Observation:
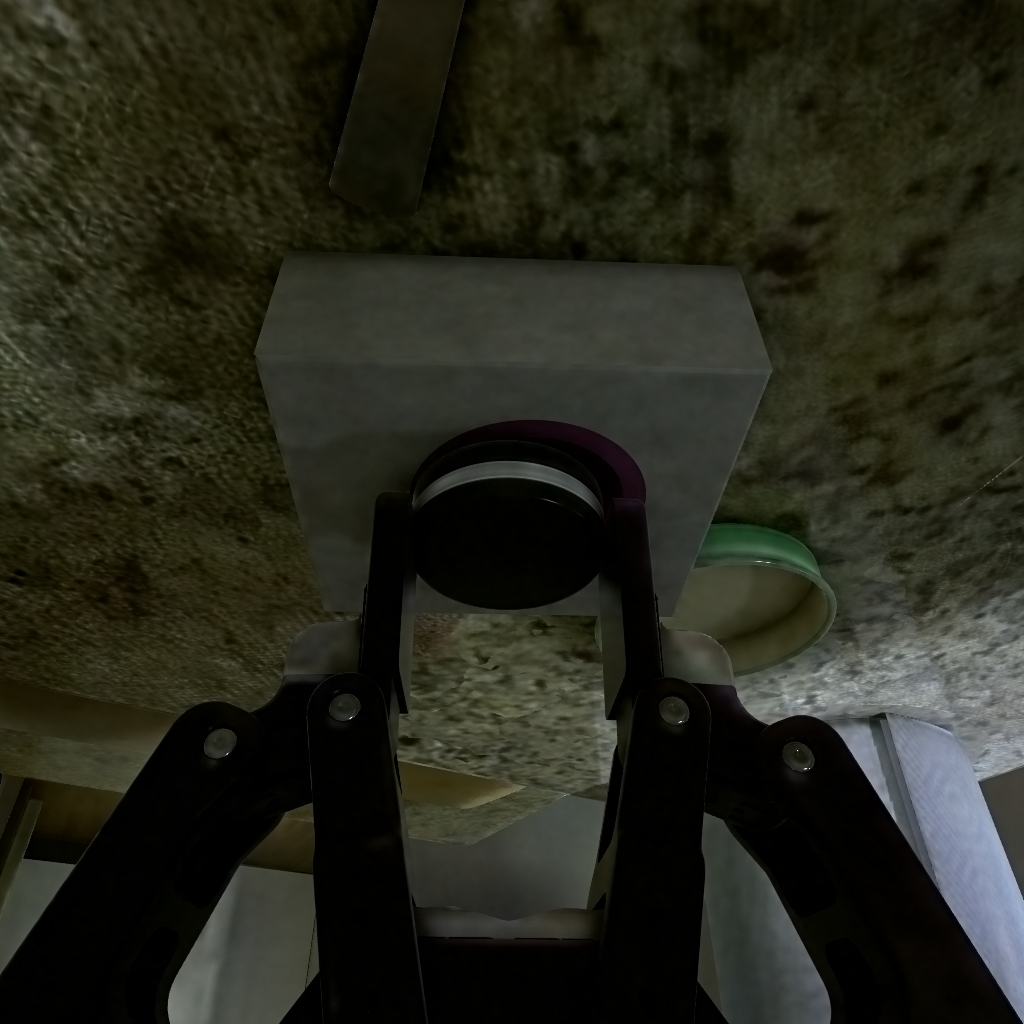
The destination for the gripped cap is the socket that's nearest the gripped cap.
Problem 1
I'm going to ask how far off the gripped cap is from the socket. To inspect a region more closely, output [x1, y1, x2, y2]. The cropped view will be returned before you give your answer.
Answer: [340, 310, 740, 710]
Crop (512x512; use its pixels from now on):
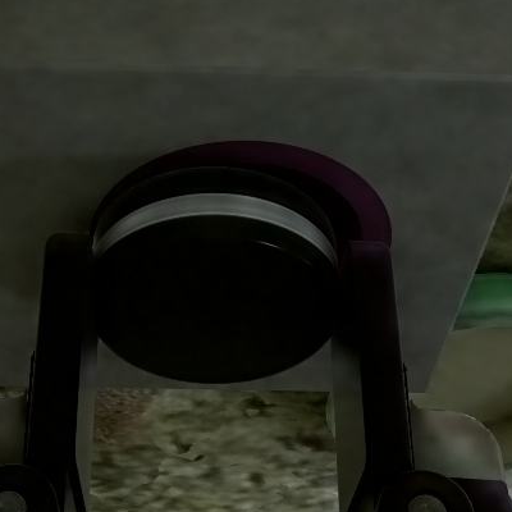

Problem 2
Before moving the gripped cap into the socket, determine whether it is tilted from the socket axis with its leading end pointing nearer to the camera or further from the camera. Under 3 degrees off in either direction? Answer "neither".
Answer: neither
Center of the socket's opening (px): [240, 248]
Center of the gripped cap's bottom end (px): [214, 249]
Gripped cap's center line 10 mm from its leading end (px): [214, 297]
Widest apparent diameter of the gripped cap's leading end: 242 px
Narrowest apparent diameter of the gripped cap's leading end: 155 px
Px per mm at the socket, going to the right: 5.9
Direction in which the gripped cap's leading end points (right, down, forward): [0.00, -0.77, 0.64]
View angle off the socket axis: 51 degrees
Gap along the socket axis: 2.4 mm
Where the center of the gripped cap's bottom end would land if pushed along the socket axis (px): [214, 238]
